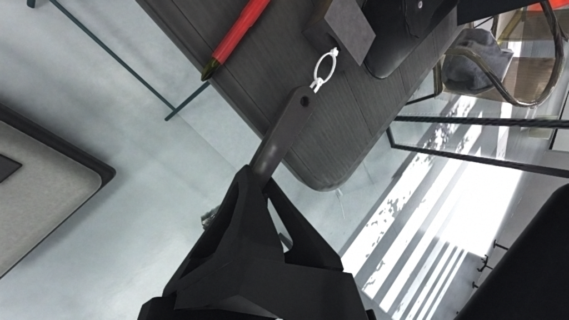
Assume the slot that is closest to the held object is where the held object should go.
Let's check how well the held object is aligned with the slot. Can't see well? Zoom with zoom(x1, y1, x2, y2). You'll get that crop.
zoom(280, 10, 380, 110)
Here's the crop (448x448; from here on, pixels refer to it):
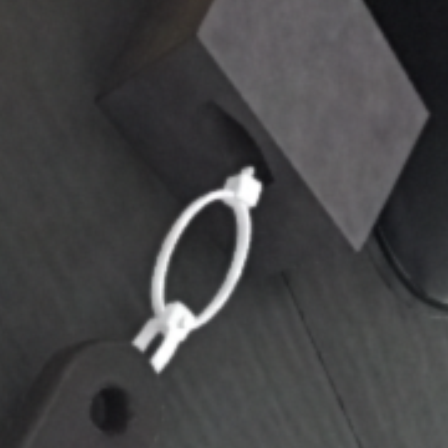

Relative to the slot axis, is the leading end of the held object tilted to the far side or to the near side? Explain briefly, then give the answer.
Leading end at (252, 173)
30 mm back along its center line: (159, 332)
If it were straight, that would be at (171, 331)
The difference has a component of 7.8 px to the far side
At about 2.97 px/mm, that's 7.8 / 2.97 = 2.6 mm
Its rear end leans asin(2.6 / 30) = 5° that way, so its leading end points to the near side
Answer: near side

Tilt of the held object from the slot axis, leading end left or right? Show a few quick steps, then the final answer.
Leading end at (252, 173)
30 mm back along its center line: (159, 332)
If it were straight, that would be at (171, 331)
The difference has a component of 10.6 px left
At about 5.98 px/mm, that's 10.6 / 5.98 = 1.8 mm
Its rear end leans asin(1.8 / 30) = 3° that way, so its leading end points right
Answer: right

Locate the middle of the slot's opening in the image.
(236, 146)

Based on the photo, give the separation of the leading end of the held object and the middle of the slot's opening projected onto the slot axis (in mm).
2.8

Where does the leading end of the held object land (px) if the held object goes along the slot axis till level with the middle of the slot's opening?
(260, 159)
